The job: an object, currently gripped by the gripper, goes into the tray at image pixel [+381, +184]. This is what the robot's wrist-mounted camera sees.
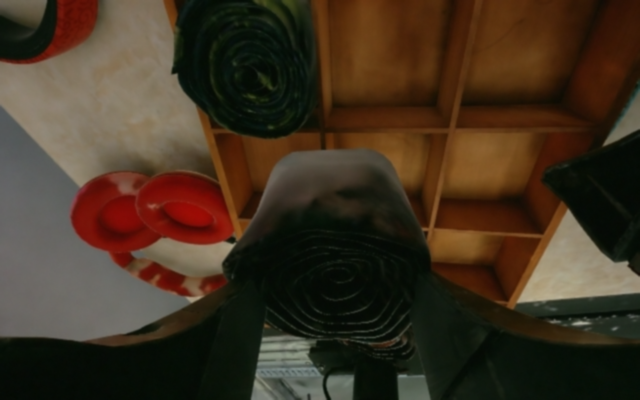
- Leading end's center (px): (332, 206)
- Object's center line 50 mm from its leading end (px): (333, 263)
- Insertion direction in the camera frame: [0.15, -0.57, 0.81]
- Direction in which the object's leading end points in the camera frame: [0.03, -0.56, 0.83]
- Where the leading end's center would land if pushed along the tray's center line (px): (338, 177)
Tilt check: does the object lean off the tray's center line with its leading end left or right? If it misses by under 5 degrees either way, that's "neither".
Left
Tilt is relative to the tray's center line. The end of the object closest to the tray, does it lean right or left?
It leans left.
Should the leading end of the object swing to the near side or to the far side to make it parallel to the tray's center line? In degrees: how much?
Near side, 1 degree
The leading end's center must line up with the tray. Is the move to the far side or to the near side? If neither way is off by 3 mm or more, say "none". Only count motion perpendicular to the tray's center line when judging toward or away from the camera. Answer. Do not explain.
Far side
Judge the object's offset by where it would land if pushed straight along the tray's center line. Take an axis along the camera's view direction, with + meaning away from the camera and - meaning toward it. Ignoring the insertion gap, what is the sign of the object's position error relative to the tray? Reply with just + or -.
-
